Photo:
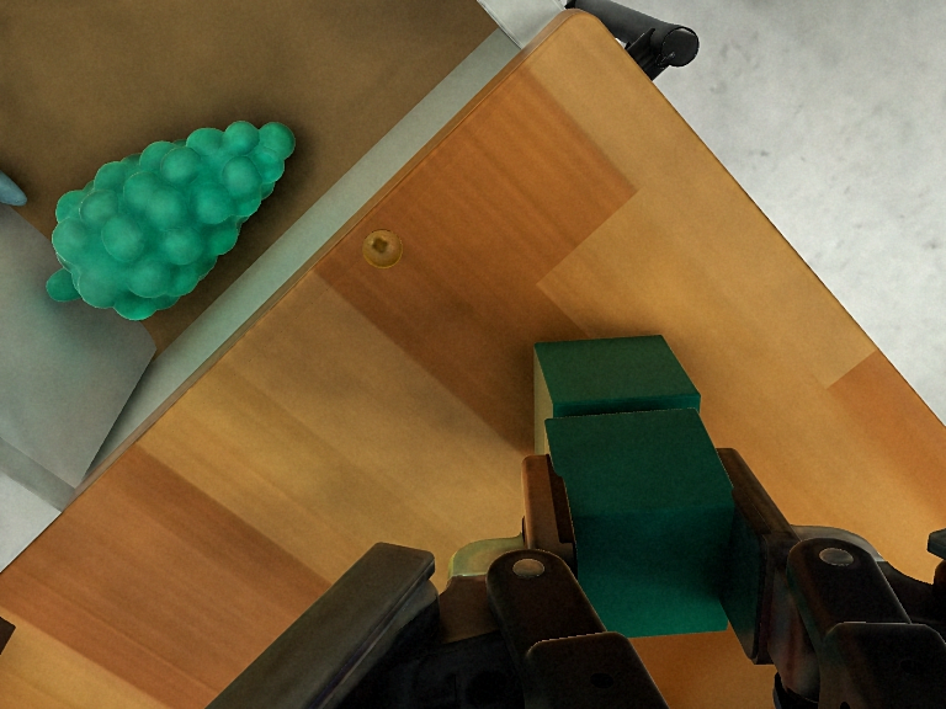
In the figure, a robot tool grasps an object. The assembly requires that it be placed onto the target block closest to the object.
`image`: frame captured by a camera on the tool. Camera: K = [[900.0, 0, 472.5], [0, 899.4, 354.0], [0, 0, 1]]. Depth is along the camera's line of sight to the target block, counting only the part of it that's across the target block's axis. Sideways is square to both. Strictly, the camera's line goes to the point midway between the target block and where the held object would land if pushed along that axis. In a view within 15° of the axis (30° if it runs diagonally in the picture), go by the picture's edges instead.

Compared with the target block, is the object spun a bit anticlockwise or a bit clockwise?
anticlockwise
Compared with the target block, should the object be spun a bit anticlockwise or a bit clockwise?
clockwise
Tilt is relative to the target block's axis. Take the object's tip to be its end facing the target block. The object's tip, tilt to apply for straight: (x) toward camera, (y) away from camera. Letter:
y
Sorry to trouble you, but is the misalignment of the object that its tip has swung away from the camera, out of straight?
No
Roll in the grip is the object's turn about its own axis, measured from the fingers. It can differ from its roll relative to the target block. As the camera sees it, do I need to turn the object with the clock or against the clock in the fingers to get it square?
with
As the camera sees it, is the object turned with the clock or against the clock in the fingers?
against
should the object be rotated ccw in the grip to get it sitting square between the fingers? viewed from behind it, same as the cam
no
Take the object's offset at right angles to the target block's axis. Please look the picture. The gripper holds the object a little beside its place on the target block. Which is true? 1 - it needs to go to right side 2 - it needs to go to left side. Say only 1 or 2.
1
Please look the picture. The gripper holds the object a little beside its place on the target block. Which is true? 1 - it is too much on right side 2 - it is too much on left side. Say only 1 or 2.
2
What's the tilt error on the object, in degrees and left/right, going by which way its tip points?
3° right
